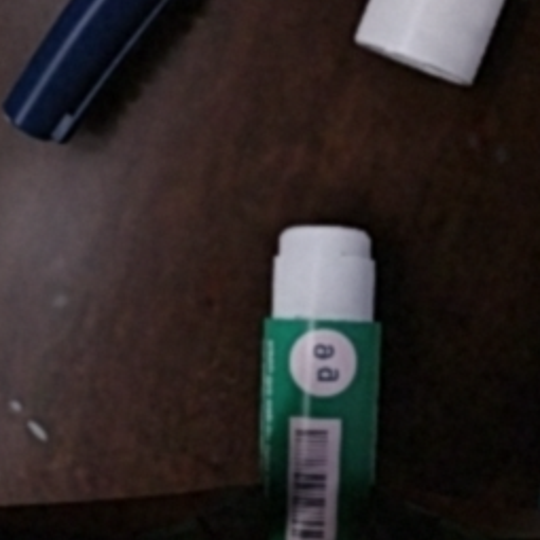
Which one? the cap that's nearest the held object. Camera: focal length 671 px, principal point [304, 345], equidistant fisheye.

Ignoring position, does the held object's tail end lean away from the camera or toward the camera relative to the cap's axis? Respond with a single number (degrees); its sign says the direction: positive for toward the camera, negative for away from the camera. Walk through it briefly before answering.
If it were straight, the held object would be seen about 103° from end-on
It's seen about 82° from end-on
Its tail end leans 103 - 82 = 21° toward the camera, so its leading end points away from the camera
=> 21

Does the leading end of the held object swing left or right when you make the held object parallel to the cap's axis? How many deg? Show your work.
Leading end at [325, 232]
50 mm back along its center line: [314, 529]
If it were straight, that would be at [236, 470]
The difference has a component of 89.1 px right
At about 5.48 px/mm, that's 89.1 / 5.48 = 16.3 mm
Its tail end leans asin(16.3 / 50) = 19° that way, so its leading end points left
=> Right, 19°

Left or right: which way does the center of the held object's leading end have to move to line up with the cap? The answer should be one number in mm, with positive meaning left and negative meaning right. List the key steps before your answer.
Leading end at [325, 232], cap at [412, 63]
Gap along the axis ≈ 31.0 mm
Pushed straight in, it lands at [393, 55]
Its miss has a component of 20.4 px left
Scale that way ≈ 6.4 px/mm
Offset = 20.4 / 6.4 = 3.2 mm
=> -3.2
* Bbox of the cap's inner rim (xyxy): [363, 43, 462, 82]
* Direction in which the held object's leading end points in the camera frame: [0.04, -1.00, -0.03]
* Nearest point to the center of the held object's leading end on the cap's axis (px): [343, 239]
